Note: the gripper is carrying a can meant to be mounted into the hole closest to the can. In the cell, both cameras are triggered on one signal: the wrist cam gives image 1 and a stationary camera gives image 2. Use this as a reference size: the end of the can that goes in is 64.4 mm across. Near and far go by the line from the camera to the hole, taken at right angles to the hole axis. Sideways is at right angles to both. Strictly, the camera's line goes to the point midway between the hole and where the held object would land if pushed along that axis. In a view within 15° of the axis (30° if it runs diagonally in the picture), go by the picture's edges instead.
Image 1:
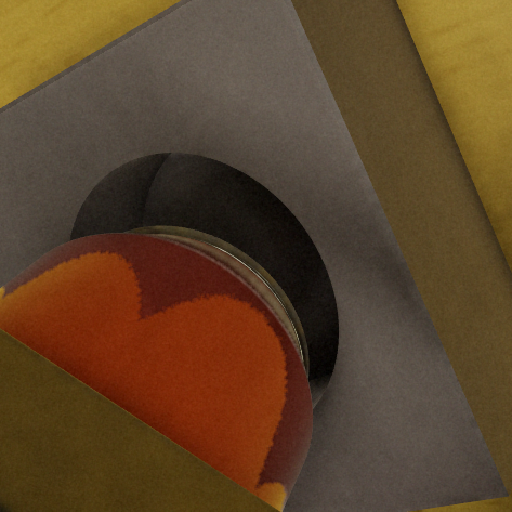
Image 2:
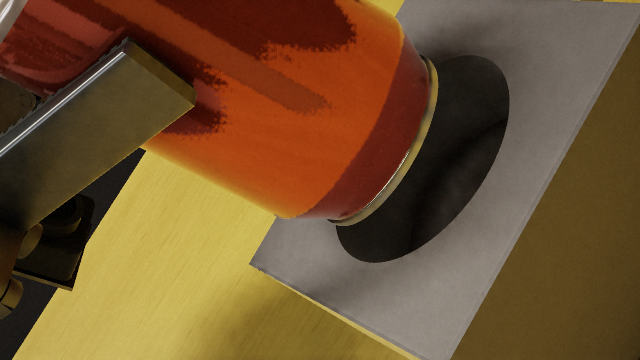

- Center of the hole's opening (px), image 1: (193, 305)
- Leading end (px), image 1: (185, 343)
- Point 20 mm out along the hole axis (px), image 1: (141, 343)
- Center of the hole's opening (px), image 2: (417, 156)
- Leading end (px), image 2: (379, 141)
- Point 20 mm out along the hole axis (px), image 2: (366, 119)
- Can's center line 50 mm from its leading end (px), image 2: (229, 57)
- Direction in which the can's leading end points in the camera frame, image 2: [0.82, 0.44, 0.37]
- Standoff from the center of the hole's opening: 10 mm
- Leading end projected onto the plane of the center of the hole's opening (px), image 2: (404, 158)
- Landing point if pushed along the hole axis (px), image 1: (209, 324)
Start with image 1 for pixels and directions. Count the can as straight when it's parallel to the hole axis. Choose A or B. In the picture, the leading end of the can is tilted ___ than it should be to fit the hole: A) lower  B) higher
B
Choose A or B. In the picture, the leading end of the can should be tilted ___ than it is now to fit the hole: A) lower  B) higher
A
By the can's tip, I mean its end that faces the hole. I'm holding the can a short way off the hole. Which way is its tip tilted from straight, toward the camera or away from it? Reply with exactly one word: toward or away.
away
